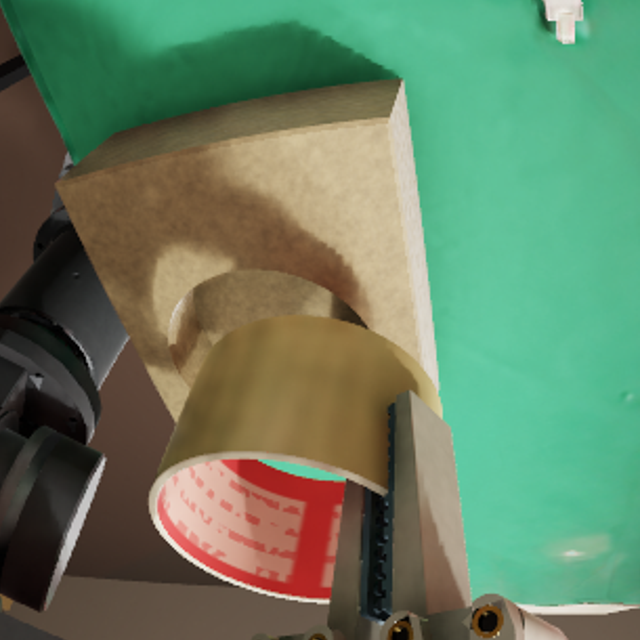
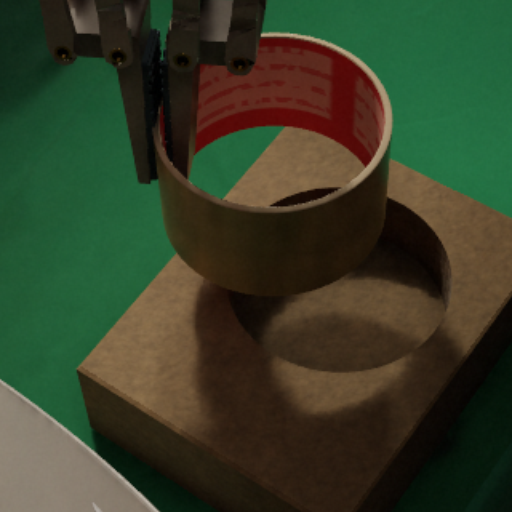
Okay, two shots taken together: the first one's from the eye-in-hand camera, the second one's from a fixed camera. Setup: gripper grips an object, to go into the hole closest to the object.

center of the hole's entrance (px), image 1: (271, 361)
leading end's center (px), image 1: (317, 412)
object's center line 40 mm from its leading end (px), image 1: (293, 516)
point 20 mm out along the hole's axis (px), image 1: (258, 399)
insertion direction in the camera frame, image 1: [0.12, -0.77, 0.62]
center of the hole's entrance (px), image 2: (337, 275)
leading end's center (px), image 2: (272, 205)
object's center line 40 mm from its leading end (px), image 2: (271, 134)
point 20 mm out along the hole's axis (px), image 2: (338, 245)
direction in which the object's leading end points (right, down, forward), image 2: [0.13, 0.60, 0.79]
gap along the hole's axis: 31.5 mm
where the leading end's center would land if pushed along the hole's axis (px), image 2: (274, 254)
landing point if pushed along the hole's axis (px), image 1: (333, 348)
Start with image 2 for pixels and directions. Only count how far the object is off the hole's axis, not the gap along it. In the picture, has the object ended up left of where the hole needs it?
Yes
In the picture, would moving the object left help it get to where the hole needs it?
No
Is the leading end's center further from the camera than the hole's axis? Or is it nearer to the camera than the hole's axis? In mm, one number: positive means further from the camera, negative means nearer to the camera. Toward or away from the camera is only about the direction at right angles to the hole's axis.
+9.8
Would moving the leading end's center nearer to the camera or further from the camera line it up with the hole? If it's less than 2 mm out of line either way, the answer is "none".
nearer
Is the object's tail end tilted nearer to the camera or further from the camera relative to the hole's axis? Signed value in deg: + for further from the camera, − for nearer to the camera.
+1
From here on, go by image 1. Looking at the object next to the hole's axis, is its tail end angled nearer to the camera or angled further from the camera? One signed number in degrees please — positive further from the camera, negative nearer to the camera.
+1
